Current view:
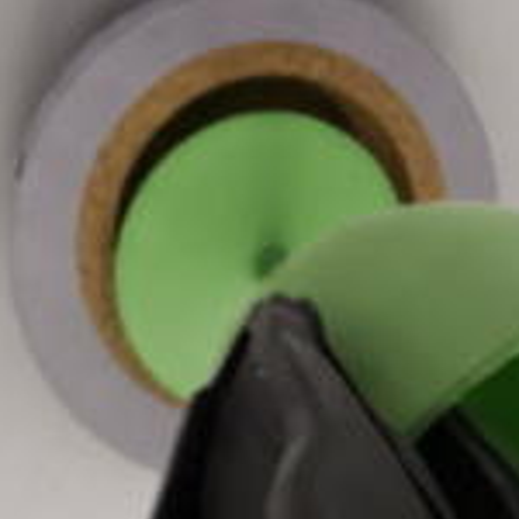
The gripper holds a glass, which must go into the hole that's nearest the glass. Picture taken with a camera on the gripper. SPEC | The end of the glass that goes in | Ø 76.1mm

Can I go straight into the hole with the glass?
Not yet. Shift the glass 0.23 cm right and 0.68 cm up in the image. Then slide it straight in.
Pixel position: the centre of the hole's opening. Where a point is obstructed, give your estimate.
(271, 230)
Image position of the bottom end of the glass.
(265, 260)
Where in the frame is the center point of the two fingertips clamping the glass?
(355, 311)
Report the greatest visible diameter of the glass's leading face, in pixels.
310 px
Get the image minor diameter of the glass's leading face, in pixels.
282 px
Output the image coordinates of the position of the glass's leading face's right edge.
(404, 249)
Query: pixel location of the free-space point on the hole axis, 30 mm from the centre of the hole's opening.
(300, 260)
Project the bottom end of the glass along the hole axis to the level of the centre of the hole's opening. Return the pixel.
(262, 257)
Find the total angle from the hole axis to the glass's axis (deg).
1 degree
